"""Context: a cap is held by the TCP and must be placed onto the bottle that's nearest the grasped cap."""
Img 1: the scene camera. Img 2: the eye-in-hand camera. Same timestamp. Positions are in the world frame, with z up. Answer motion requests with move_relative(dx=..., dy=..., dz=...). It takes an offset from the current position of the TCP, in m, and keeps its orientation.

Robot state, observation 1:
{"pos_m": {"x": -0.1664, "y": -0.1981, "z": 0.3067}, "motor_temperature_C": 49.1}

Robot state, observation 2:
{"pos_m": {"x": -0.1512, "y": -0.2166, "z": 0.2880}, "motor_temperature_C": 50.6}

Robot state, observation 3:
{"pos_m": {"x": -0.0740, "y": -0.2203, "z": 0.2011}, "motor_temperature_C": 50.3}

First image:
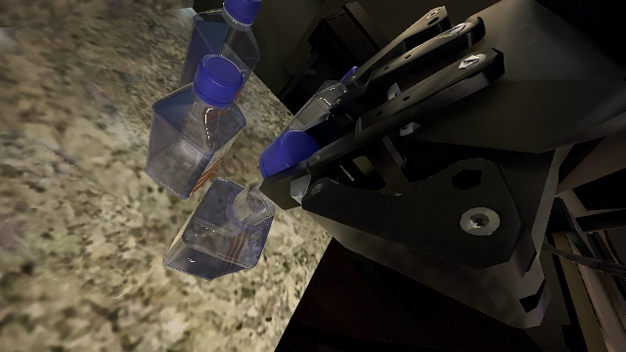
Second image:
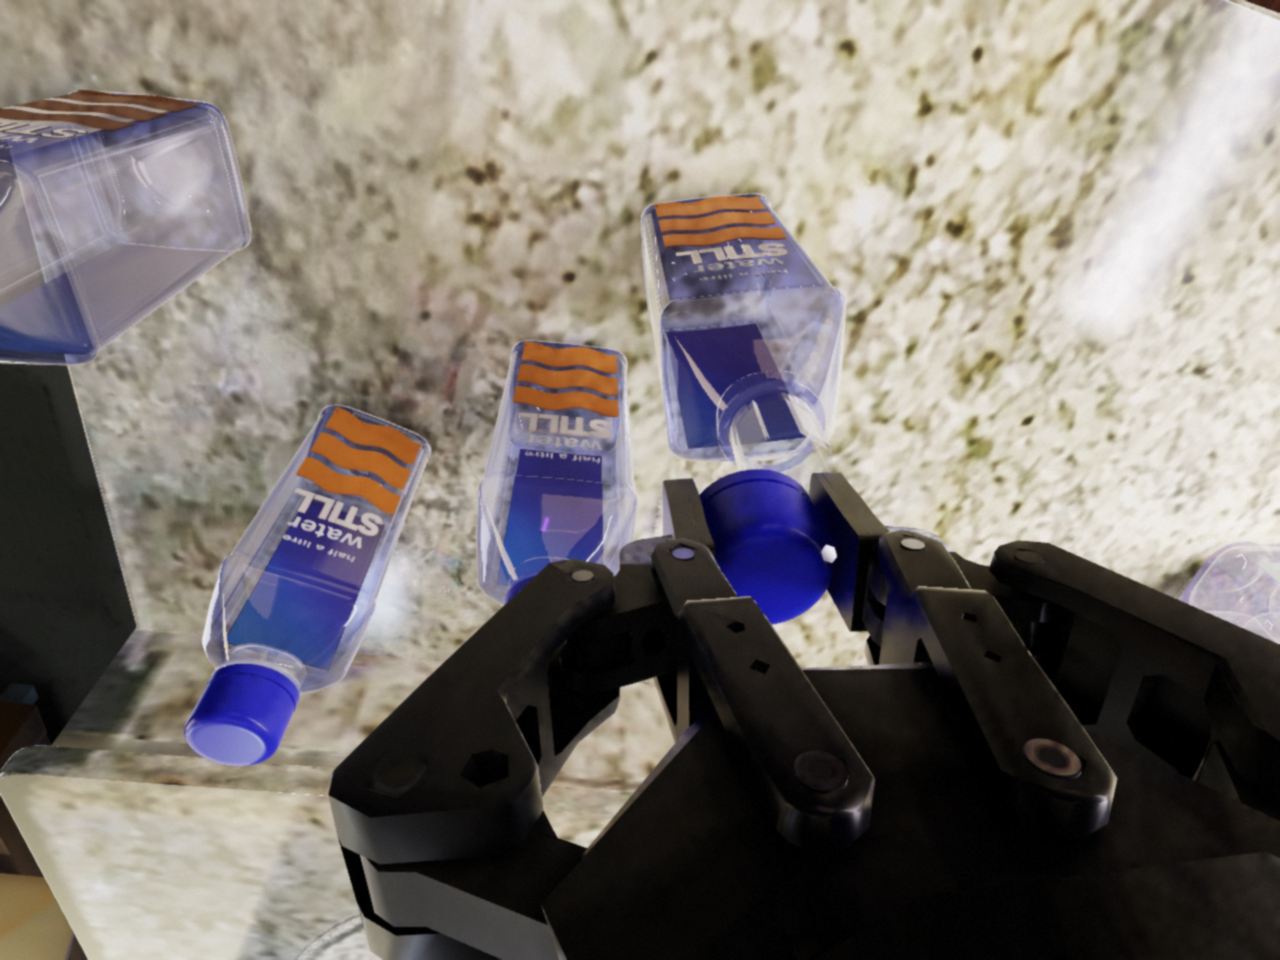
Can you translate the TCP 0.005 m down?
move_relative(dx=0.0000, dy=0.0000, dz=-0.0050)

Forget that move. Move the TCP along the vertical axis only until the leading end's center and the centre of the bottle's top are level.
move_relative(dx=0.0000, dy=0.0000, dz=-0.0194)
